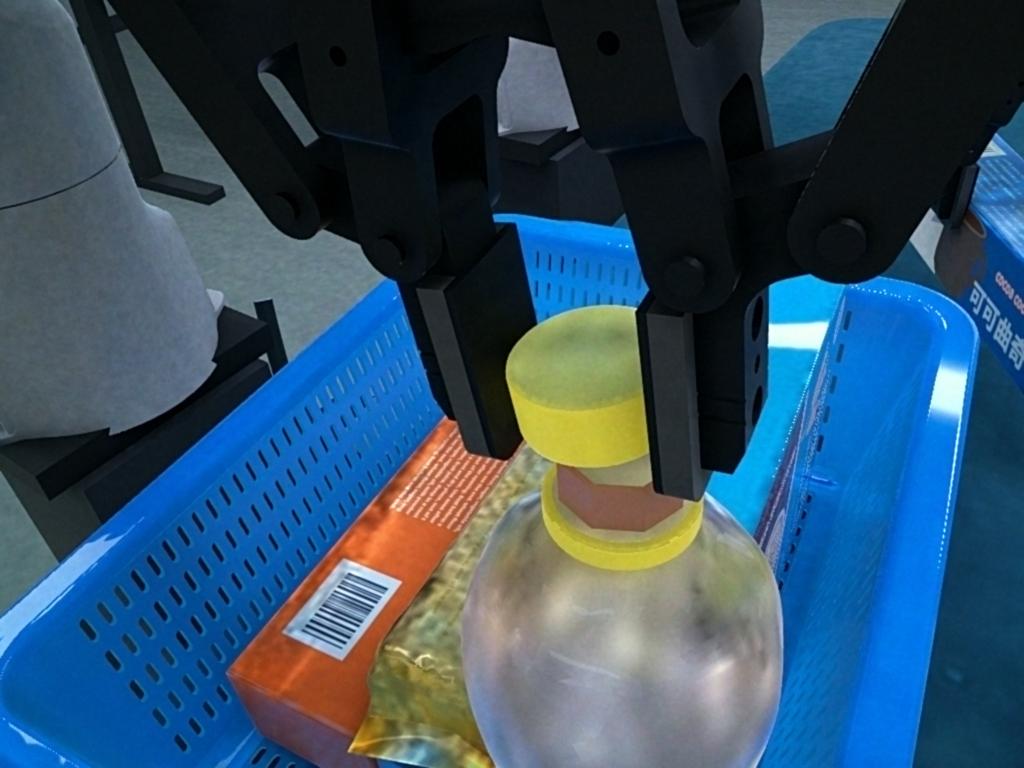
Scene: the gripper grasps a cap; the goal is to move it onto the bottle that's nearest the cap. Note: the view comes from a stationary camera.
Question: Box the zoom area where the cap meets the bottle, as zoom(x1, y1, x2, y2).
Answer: zoom(450, 270, 790, 610)
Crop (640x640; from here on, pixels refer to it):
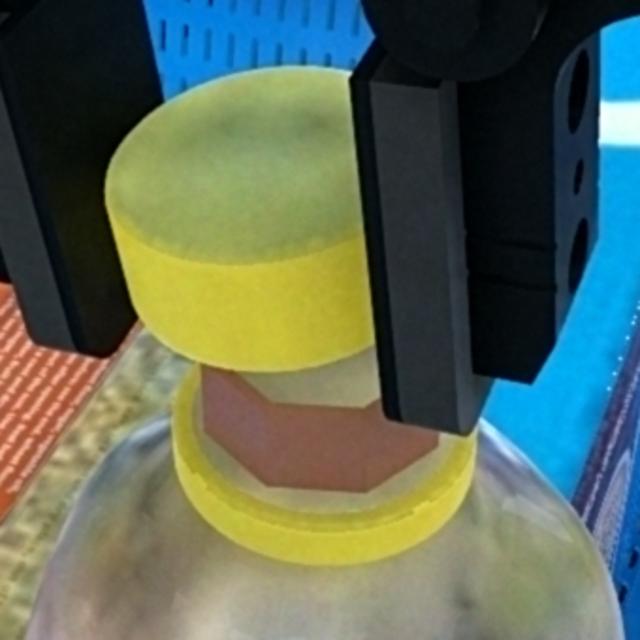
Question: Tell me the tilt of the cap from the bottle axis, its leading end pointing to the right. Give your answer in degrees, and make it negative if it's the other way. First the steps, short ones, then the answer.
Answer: Leading end at (285, 269)
10 mm back along its center line: (269, 185)
If it were straight, that would be at (285, 184)
The difference has a component of 15.2 px to the left
At about 11.21 px/mm, that's 15.2 / 11.21 = 1.4 mm
Its upper end leans asin(1.4 / 10) = 8° that way, so its leading end points to the right
=> 8
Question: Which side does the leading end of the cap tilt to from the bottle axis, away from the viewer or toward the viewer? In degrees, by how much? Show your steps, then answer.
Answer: Leading end at (285, 269)
10 mm back along its center line: (269, 185)
If it were straight, that would be at (285, 184)
The difference has a component of 0.6 px away from the viewer
At about 6.8 px/mm, that's 0.6 / 6.8 = 0.1 mm
Its upper end leans asin(0.1 / 10) = 1° that way, so its leading end points toward the viewer
=> toward, 1°
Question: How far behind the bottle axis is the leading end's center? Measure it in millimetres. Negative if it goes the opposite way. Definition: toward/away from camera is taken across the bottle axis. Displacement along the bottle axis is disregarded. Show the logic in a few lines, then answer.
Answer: Leading end at (285, 269), bottle at (323, 330)
Gap along the axis ≈ 5.7 mm
Pushed straight on, it lands at (286, 314)
Its miss has a component of 15.3 px away from the viewer
Scale that way ≈ 7.13 px/mm
Offset = 15.3 / 7.13 = 2.1 mm
=> 2.1
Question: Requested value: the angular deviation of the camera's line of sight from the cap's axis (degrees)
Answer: 50°
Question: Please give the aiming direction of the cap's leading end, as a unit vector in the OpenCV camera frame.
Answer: [0.21, 0.78, 0.59]
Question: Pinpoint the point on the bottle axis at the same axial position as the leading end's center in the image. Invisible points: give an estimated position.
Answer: (324, 284)
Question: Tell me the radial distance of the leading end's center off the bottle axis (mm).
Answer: 4.2 mm
